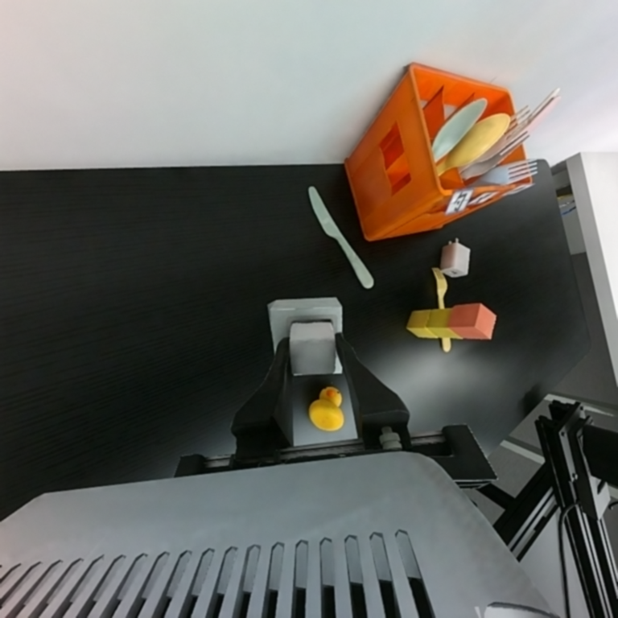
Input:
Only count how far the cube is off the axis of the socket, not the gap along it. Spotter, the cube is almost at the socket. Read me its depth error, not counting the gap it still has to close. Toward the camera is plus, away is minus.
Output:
+1.8 mm

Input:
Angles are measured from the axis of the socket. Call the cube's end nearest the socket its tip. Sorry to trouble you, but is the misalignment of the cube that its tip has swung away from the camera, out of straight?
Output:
No

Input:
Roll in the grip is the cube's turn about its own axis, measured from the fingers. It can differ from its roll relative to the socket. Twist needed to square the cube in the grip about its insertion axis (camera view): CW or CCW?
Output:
CCW

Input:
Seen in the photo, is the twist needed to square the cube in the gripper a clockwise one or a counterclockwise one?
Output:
It's a counterclockwise twist.
